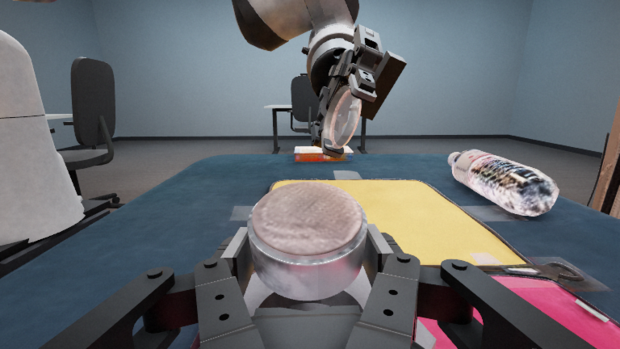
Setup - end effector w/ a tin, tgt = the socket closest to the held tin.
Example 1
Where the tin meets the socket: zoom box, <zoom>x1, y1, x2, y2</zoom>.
<zoom>190, 120, 410, 340</zoom>
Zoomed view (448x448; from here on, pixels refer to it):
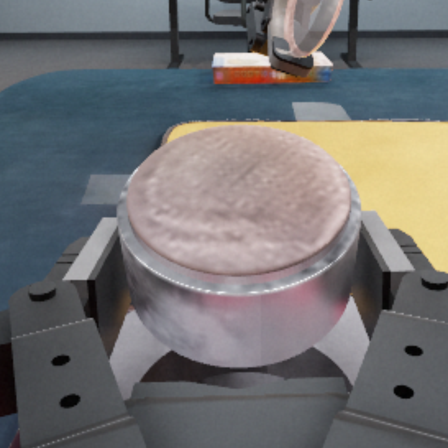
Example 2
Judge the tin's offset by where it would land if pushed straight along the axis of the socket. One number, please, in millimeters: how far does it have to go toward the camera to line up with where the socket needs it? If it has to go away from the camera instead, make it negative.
+5 mm
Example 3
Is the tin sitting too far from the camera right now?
Yes
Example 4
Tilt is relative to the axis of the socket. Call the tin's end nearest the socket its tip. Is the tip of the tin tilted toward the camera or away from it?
away
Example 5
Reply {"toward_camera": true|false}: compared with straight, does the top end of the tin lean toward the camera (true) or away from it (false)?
{"toward_camera": true}
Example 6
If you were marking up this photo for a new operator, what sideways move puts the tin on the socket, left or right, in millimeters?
Right, 1 mm
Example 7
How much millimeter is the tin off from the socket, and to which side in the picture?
1 mm to the left
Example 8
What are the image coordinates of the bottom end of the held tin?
[240, 267]
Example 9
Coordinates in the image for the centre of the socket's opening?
[244, 403]
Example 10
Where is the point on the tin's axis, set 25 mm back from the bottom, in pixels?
[239, 195]
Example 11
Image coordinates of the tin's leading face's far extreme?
[239, 194]
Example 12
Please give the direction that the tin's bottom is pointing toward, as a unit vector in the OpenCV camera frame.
[0.01, 0.84, 0.54]
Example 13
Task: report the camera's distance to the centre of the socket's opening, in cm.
17.4 cm
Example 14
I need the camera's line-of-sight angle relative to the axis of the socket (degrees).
47°
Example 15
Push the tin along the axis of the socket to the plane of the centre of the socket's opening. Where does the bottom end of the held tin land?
[241, 390]
